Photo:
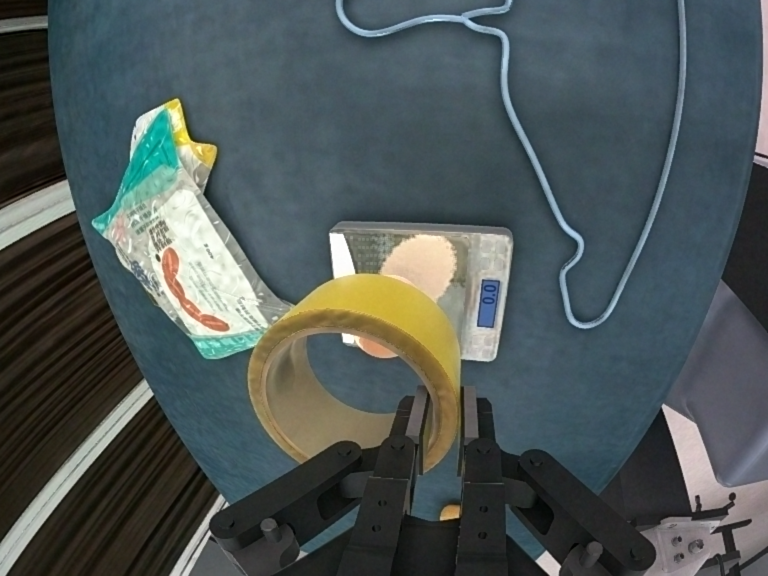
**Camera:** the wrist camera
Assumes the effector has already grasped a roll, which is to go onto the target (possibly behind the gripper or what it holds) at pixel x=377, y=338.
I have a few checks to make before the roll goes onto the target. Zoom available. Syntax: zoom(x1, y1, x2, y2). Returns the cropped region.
zoom(270, 200, 530, 460)
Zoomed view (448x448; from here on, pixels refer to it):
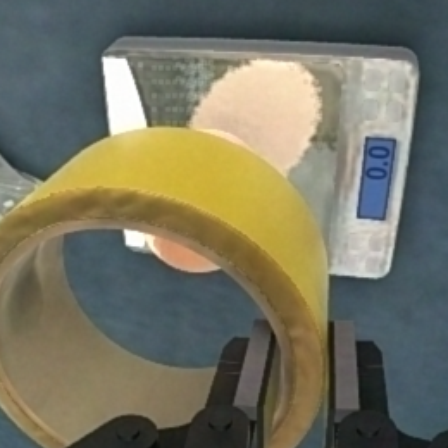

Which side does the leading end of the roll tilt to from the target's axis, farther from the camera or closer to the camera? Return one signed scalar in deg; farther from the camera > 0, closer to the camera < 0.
13

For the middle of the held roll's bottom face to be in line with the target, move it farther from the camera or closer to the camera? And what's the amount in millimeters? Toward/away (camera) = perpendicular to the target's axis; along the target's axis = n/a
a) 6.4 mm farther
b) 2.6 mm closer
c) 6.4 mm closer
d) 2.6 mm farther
b

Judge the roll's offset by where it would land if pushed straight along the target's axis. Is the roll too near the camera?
No
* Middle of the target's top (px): [184, 238]
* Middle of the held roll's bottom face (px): [174, 272]
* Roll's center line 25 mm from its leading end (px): [155, 312]
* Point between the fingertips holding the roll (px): [302, 363]
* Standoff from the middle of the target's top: 15.0 mm
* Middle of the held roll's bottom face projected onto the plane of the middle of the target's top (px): [187, 245]
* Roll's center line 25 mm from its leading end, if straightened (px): [150, 324]
